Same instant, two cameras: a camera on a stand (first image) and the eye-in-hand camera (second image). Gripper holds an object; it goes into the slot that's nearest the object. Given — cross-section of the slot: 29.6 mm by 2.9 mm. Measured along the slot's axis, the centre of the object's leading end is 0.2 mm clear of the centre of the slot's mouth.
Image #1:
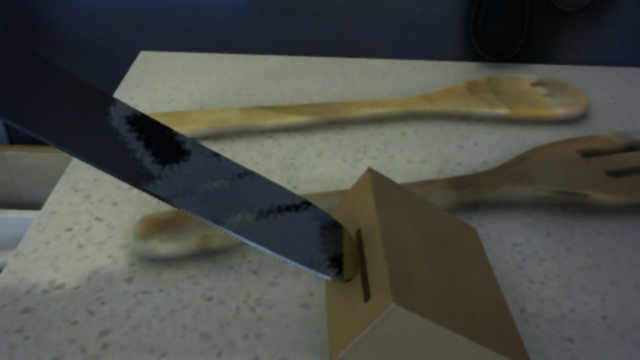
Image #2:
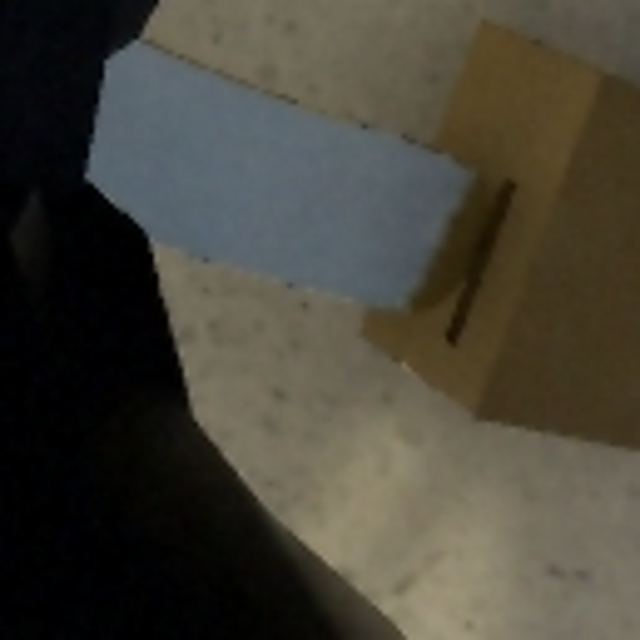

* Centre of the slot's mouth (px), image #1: [362, 262]
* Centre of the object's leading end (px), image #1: [359, 259]
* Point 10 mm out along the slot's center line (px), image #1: [333, 248]
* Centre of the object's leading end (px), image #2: [480, 250]
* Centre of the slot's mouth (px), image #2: [480, 261]
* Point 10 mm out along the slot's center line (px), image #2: [444, 250]
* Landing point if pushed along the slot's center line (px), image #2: [481, 250]
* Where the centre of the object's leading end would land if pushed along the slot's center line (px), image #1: [360, 259]
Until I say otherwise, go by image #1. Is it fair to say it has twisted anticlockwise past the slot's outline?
No
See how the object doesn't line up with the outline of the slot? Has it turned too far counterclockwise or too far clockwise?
clockwise
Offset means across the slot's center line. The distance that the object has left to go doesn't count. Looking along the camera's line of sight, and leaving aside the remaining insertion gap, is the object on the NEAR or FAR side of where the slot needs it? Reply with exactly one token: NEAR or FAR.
FAR
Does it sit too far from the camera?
Yes.
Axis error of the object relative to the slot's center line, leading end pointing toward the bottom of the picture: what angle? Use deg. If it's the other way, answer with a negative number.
-0.5
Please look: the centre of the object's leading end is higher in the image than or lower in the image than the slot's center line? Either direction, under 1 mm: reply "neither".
neither
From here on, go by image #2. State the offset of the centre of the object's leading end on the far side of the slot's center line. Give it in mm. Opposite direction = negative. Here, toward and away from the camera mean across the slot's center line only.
0.2
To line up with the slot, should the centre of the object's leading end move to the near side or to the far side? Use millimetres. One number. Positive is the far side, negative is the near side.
-0.2
